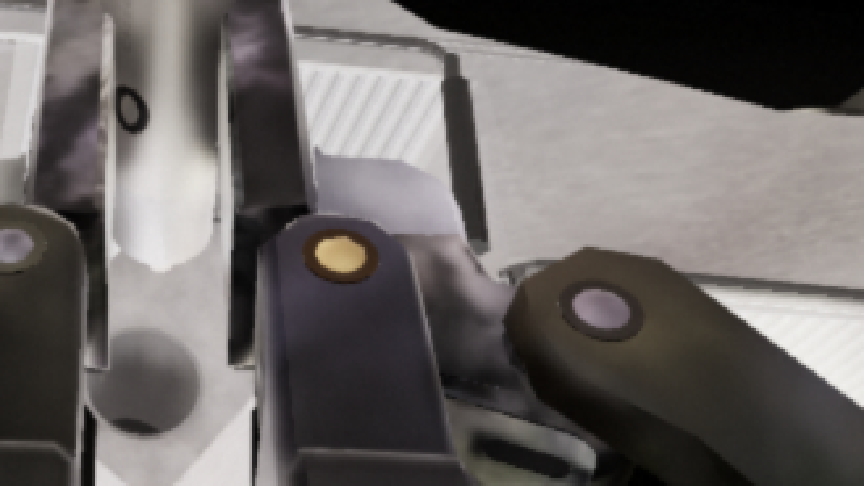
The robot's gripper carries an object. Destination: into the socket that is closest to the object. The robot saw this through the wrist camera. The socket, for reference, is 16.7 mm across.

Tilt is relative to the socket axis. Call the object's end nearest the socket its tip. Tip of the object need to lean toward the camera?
No

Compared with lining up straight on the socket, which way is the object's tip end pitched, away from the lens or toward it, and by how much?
Toward the lens, 6°

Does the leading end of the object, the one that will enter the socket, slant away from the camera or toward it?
toward

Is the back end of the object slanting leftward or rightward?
It slants leftward.

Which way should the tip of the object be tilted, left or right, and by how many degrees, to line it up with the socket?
Left, 5 degrees
